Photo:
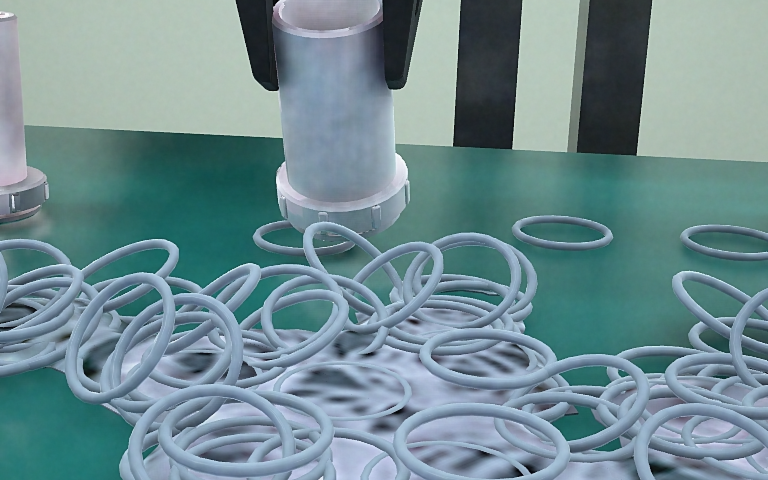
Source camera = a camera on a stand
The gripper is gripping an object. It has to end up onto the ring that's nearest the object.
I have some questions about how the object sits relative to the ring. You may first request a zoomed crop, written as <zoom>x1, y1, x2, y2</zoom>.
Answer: <zoom>170, 0, 510, 340</zoom>
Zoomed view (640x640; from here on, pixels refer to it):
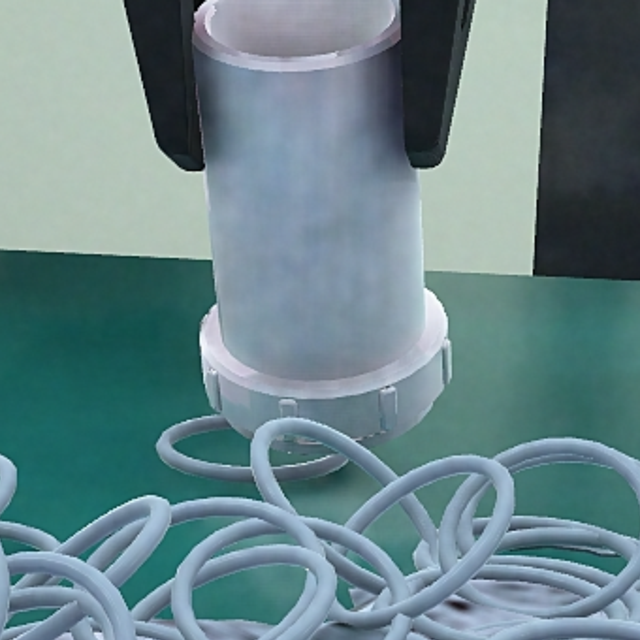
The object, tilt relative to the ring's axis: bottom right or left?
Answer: right
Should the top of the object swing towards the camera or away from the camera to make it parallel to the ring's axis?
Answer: away
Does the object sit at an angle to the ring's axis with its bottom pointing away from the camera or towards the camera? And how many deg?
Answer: away, 18.2°
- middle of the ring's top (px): (254, 440)
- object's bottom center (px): (328, 395)
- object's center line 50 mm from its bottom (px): (300, 18)
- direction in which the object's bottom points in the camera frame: [0.04, 0.81, 0.59]
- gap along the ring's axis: 6 mm
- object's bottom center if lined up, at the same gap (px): (255, 394)
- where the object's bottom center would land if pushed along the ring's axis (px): (327, 441)
